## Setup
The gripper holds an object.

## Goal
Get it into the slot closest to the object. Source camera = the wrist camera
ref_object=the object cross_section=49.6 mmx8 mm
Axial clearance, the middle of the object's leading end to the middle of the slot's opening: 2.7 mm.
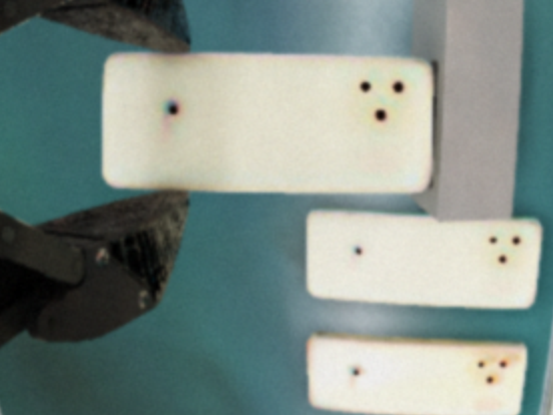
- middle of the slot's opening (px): (431, 125)
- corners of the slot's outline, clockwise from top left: (431, 60), (438, 60), (432, 192), (425, 187)
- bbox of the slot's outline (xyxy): [425, 60, 438, 192]
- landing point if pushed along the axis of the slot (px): (437, 125)
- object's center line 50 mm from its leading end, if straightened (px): (296, 123)
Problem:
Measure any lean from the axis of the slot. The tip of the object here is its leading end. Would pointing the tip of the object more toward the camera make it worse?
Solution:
Yes
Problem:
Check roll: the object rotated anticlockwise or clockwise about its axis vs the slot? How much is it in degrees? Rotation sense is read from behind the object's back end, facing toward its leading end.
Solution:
anticlockwise, 5°
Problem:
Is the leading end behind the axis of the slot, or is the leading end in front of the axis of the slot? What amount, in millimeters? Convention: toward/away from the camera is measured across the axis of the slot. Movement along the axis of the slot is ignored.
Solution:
Can't tell exactly from this view: probably between 9 mm in front and 2 mm behind. I'd look again from closer, or from another side.
